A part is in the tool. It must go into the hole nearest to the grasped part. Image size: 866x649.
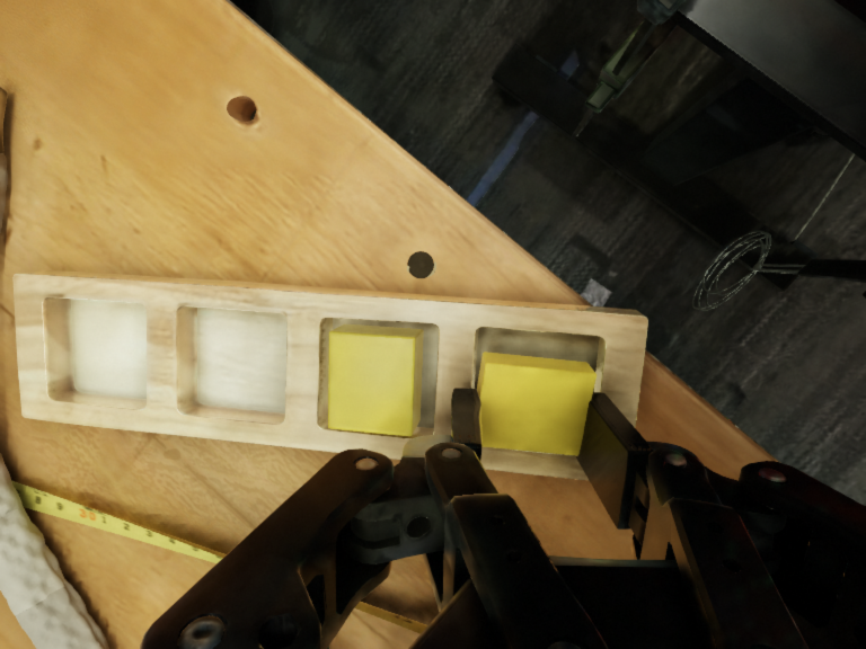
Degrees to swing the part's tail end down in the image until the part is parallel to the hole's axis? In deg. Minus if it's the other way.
-7.7
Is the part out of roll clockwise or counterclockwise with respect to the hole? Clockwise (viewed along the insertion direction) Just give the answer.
clockwise
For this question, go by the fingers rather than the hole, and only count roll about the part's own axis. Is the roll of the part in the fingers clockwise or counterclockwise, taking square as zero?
clockwise
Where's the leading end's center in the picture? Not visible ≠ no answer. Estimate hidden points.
[527, 396]
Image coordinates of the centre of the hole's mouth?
[534, 392]
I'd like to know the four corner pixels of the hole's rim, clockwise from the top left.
[475, 325], [606, 336], [593, 458], [467, 444]
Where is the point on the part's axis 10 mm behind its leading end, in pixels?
[533, 410]
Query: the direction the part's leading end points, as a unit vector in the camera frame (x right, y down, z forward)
[0.00, -0.27, 0.96]
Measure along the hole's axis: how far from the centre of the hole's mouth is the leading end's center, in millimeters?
Can't tell exactly from nearly end-on: roughly 1 to 19 mm. A side view would settle it.
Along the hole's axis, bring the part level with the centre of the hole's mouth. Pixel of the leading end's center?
[527, 393]
